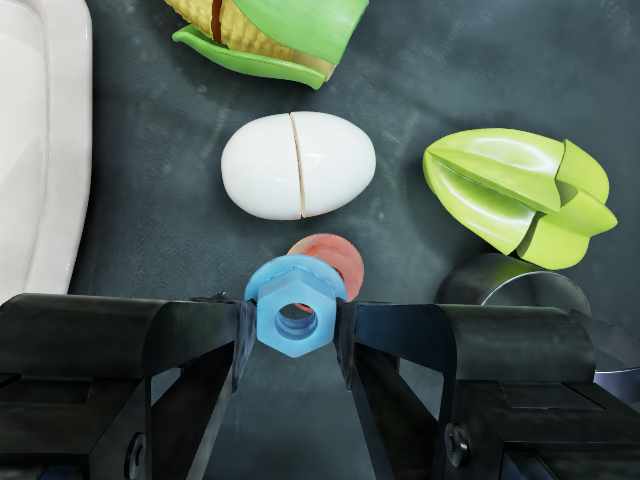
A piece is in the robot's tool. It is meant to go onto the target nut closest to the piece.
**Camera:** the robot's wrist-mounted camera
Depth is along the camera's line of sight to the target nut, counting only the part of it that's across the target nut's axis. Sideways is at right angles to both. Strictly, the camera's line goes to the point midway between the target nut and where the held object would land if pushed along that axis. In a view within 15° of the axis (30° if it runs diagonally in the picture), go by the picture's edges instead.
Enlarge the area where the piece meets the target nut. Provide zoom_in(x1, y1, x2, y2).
zoom_in(170, 190, 430, 450)
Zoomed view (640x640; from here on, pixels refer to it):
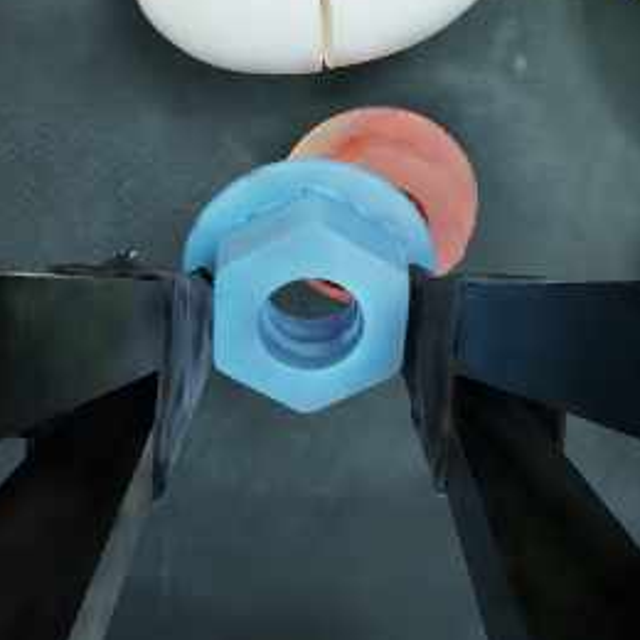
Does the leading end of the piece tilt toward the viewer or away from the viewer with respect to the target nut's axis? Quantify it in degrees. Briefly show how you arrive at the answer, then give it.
Leading end at [310, 272]
10 mm back along its center line: [310, 311]
If it were straight, that would be at [317, 299]
The difference has a component of 9.2 px away from the viewer
At about 7.44 px/mm, that's 9.2 / 7.44 = 1.2 mm
Its rear end leans asin(1.2 / 10) = 7° that way, so its leading end points toward the viewer
So: toward, 7°
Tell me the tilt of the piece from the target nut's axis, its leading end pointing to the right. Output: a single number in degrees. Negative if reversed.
+7
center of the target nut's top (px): [388, 229]
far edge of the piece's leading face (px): [353, 371]
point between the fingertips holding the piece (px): [309, 303]
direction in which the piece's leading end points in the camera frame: [-0.06, -0.35, 0.94]
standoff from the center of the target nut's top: 16.6 mm
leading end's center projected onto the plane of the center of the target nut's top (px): [301, 235]
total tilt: 10°
